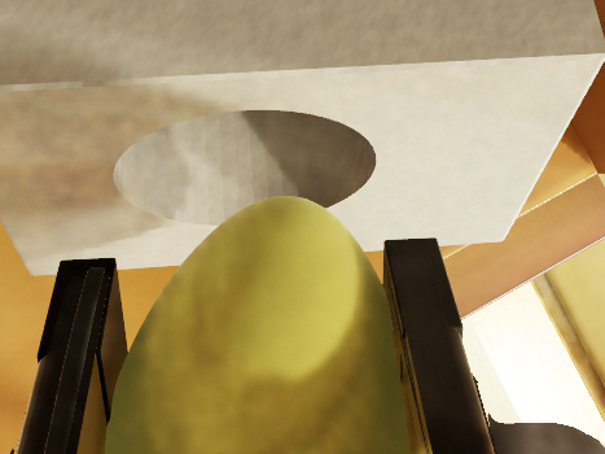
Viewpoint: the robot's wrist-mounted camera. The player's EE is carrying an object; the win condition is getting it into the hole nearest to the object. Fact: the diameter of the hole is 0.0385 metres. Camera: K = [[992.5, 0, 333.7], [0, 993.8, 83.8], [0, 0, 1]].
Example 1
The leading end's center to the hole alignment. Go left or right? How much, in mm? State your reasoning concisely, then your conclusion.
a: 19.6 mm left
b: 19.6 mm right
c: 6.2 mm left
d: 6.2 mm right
Leading end at (293,202), hole at (246,174)
Gap along the axis ≈ 8.8 mm
Pushed straight in, it lands at (288,145)
Its miss has a component of 43.1 px right
Scale that way ≈ 6.94 px/mm
Offset = 43.1 / 6.94 = 6.2 mm
So: c

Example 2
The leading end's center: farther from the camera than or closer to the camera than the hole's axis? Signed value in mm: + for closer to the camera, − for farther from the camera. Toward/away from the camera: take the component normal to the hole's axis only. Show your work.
Leading end at (293,202), hole at (246,174)
Gap along the axis ≈ 8.8 mm
Pushed straight in, it lands at (288,145)
Its miss has a component of 25.3 px closer to the camera
Scale that way ≈ 3.08 px/mm
Offset = 25.3 / 3.08 = 8.2 mm
So: +8.2

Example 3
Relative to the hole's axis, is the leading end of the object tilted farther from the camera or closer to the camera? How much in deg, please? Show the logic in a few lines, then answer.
If it were straight, the object would be seen about 66° from end-on
It's seen about 63° from end-on
Its rear end leans 66 - 63 = 3° closer to the camera, so its leading end points farther from the camera
So: Farther, 3°

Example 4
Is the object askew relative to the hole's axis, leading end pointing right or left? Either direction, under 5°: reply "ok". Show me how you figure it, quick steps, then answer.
Leading end at (293,202)
30 mm back along its center line: (264,426)
If it were straight, that would be at (313,429)
The difference has a component of 48.1 px left
At about 8.32 px/mm, that's 48.1 / 8.32 = 5.8 mm
Its rear end leans asin(5.8 / 30) = 11° that way, so its leading end points right
So: Right

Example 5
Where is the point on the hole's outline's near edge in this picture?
(239,110)

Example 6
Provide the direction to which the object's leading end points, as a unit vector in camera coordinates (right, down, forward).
[0.09, -0.82, 0.56]

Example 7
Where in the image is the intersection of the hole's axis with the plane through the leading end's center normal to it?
(250,229)

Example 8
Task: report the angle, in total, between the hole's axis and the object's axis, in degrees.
12°
